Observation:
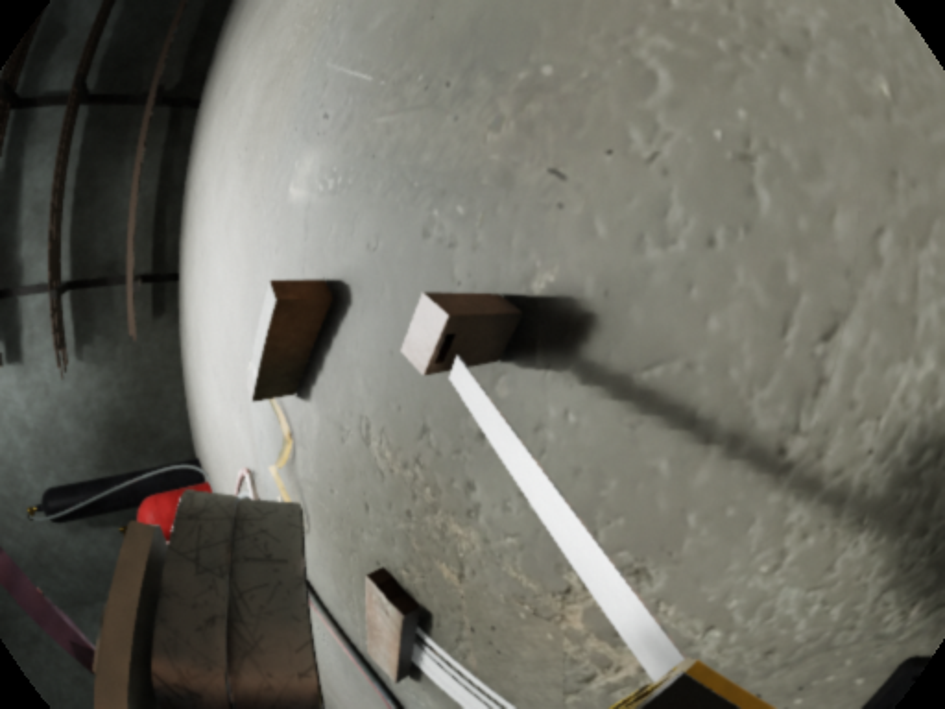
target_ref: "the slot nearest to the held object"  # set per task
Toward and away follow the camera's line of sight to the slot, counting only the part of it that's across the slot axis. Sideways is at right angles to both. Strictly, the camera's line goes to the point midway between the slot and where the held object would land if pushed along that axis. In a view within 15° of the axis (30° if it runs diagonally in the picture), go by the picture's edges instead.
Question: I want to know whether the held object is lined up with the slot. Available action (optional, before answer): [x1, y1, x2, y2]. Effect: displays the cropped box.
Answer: [390, 280, 580, 470]
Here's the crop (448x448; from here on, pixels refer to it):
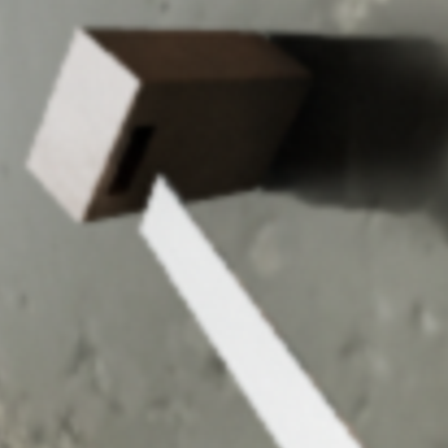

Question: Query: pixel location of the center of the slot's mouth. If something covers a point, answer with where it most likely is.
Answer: [130, 160]

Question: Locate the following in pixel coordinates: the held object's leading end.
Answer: [152, 203]

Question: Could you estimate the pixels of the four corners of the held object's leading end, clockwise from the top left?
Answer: [158, 175], [166, 176], [147, 230], [139, 230]

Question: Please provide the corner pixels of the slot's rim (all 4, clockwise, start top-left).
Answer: [135, 126], [157, 124], [126, 192], [105, 196]

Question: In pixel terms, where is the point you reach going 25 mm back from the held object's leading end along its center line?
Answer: [194, 264]

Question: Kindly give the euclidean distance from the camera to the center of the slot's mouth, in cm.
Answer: 20.0 cm

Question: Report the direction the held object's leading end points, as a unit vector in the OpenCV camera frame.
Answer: [-0.38, -0.47, 0.80]

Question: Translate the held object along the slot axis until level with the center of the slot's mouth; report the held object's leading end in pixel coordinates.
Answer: [129, 180]

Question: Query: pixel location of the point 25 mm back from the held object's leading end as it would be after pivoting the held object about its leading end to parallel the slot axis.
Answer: [226, 275]

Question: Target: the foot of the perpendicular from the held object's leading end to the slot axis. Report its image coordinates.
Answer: [154, 183]

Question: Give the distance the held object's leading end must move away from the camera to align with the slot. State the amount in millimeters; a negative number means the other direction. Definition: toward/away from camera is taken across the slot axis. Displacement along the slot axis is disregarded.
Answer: -6

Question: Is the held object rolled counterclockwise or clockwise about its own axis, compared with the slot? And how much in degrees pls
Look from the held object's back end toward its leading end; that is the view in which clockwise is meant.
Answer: Hard to tell from this view: somewhere between 18° clockwise and 12° counterclockwise. A closer look or another angle would help.

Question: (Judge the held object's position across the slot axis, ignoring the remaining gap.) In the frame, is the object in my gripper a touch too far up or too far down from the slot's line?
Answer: down

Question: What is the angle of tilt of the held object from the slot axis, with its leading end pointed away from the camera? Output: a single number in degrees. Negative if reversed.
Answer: 24
